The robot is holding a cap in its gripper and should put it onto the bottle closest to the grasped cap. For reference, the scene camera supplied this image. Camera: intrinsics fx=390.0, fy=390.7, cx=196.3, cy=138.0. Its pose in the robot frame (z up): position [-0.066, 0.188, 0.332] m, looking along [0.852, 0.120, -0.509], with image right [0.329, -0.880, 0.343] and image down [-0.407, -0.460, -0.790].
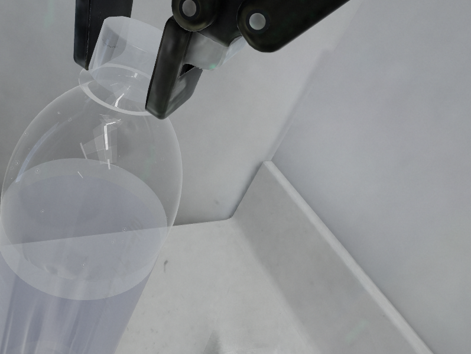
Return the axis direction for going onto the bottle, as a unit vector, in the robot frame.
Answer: [0.00, 0.00, -1.00]

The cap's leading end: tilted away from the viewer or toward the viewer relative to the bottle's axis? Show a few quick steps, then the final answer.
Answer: If it were straight, the cap would be seen about 64° from end-on
It's seen about 67° from end-on
Its upper end leans 67 - 64 = 3° away from the viewer, so its leading end points toward the viewer
Final answer: Toward

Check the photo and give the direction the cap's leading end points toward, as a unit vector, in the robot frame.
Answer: [-0.08, 0.06, -1.00]

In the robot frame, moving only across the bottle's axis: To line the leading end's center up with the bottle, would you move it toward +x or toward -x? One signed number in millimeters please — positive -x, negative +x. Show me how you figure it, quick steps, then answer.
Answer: Move to the right ≈ -0.4 mm, along [0.37, -0.93, 0.00]
Move away from the viewer ≈ -0.6 mm, along [0.93, 0.37, 0.00]
x: -0.4 × 0.37 + -0.6 × 0.93 = -0.7 mm
Final answer: 0.7

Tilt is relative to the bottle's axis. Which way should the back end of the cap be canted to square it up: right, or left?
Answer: It should be canted left.

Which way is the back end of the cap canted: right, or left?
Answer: It's canted right.

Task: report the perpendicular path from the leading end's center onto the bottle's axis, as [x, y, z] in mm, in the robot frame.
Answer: [-0.7, 0.2, 0.0]

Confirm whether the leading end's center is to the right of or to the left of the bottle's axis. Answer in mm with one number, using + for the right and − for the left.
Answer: 0.4

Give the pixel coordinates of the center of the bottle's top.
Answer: (126, 84)

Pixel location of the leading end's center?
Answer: (129, 80)

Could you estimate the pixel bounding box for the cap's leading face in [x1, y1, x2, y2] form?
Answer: [88, 59, 167, 103]

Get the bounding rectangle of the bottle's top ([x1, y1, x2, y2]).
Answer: [79, 61, 170, 111]

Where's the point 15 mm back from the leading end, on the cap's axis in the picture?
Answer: (144, 43)

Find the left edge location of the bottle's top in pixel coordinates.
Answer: (80, 70)

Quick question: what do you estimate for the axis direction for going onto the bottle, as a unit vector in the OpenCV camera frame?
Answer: [-0.34, 0.79, 0.51]

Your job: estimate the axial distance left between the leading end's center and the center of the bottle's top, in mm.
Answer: 1.6 mm

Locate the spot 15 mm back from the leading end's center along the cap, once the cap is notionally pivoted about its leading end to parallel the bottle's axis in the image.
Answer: (140, 42)

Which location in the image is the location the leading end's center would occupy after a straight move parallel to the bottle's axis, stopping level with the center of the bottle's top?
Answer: (128, 84)
